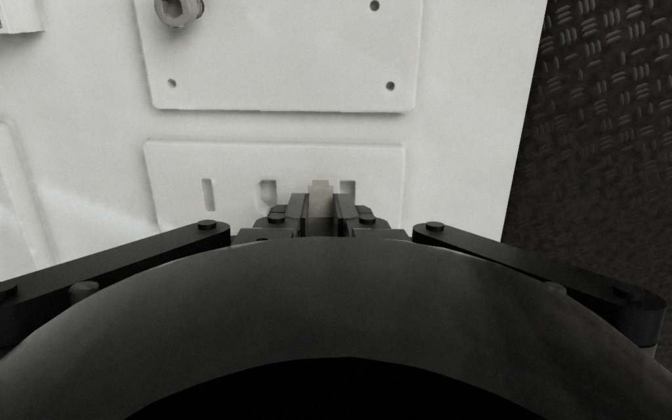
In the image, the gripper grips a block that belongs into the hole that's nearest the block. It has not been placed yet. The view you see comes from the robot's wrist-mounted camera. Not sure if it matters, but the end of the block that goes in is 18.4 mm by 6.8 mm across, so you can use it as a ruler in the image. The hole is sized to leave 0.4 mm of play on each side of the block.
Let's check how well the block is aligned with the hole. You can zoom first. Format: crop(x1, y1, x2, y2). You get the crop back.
crop(270, 140, 400, 270)
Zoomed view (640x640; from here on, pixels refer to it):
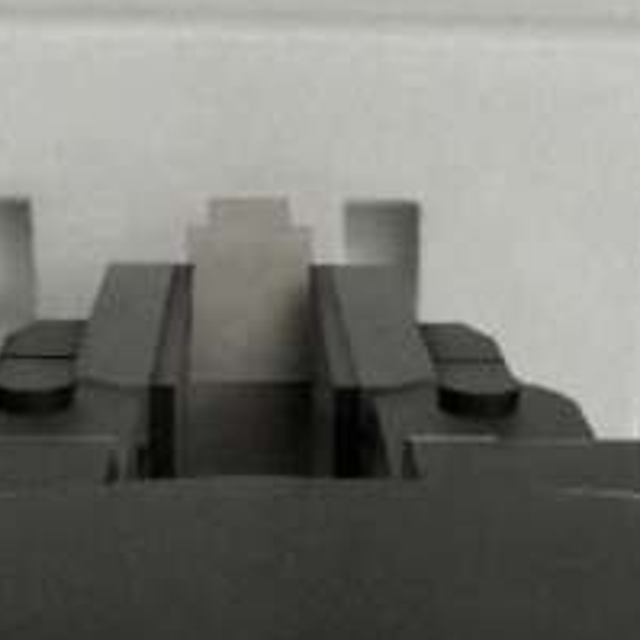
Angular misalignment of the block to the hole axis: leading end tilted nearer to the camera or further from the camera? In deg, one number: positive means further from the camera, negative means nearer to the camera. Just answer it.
1.3
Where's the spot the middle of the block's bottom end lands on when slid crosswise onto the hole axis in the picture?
(370,374)
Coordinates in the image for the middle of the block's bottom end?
(249,299)
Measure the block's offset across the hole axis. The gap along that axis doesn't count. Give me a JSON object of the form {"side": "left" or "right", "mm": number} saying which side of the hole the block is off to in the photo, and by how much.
{"side": "left", "mm": 11.3}
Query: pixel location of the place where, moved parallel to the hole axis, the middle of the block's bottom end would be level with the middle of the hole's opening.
(265,228)
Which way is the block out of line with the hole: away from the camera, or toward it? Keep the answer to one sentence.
It is out of line toward the camera.
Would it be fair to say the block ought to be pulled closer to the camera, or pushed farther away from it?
pushed
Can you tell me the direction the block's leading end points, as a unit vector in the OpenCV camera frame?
[-0.04, -0.43, 0.90]
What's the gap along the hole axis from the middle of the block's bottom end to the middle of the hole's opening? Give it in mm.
15.7 mm
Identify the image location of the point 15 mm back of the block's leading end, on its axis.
(250,376)
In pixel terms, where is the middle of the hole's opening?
(377,298)
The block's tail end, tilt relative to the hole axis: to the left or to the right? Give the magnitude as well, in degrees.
Right, 5.6°
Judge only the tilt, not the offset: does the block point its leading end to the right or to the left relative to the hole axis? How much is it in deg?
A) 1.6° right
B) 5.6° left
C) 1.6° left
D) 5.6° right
B
